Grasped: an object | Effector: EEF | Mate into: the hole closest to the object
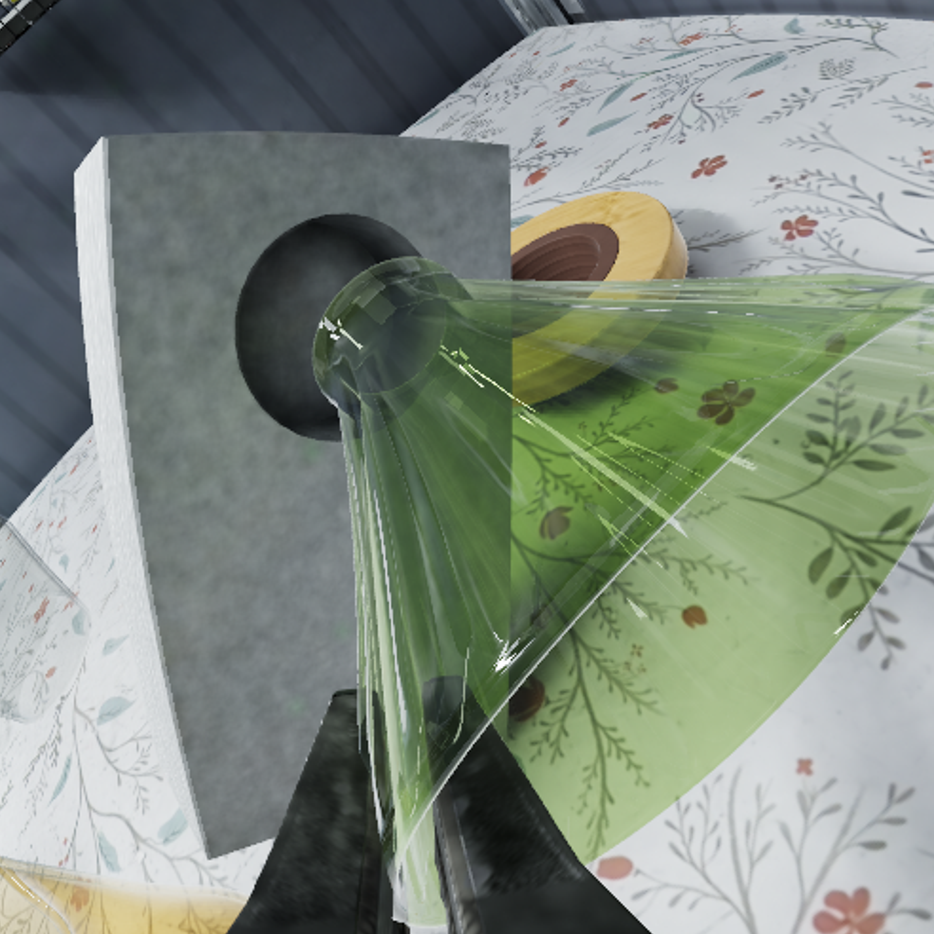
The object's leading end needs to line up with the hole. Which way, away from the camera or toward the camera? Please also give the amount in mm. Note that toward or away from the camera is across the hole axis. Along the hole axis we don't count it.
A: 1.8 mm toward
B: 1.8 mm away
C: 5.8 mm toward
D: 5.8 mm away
C
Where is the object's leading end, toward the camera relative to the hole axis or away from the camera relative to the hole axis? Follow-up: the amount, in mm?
Away, 5.8 mm
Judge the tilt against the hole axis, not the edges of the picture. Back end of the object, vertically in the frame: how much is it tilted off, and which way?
22.0°, down
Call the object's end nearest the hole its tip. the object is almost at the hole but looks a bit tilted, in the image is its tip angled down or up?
its tip is angled up.
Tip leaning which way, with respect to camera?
Toward the camera.
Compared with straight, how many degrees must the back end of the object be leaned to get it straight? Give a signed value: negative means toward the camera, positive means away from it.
-7.3°
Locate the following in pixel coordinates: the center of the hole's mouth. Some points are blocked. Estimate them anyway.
(344, 328)
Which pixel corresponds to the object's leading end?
(388, 334)
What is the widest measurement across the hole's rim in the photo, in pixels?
229 px
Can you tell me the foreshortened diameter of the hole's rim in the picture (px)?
205 px
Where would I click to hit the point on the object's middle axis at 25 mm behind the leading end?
(471, 409)
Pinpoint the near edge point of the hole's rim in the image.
(235, 315)
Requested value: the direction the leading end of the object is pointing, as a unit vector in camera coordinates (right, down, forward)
[-0.54, -0.60, 0.58]
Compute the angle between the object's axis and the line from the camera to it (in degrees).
42.1°
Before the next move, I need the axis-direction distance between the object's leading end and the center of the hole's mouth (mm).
5.6 mm
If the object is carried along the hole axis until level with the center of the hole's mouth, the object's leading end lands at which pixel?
(373, 332)
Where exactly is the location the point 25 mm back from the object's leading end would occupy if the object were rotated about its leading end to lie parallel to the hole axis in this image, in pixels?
(472, 347)
